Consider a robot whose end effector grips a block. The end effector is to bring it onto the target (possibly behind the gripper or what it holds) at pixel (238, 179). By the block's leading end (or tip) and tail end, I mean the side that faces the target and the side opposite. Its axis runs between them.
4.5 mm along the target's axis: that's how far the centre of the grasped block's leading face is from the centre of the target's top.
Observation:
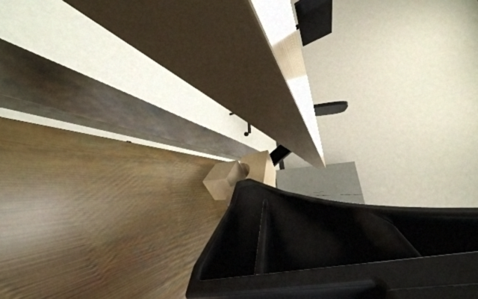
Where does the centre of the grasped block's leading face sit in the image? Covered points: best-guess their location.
[241, 185]
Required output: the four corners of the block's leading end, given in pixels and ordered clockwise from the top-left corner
[242, 155], [251, 175], [239, 225], [224, 201]
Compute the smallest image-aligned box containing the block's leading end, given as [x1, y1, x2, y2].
[224, 155, 251, 225]
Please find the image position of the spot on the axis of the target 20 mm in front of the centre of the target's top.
[256, 177]
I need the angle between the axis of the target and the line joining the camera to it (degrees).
59
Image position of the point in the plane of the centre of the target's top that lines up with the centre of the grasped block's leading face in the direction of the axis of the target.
[237, 185]
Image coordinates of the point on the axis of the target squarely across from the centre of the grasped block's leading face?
[242, 178]
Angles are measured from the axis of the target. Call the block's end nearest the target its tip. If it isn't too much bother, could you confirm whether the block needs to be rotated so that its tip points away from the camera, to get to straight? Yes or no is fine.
Yes
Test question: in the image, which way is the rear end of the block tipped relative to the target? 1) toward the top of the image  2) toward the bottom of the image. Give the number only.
1
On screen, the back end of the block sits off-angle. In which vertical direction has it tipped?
Up
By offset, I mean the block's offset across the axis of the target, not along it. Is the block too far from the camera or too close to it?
Too close to the camera, by 3 mm.
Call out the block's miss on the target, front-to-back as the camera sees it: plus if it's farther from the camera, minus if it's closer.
-3 mm
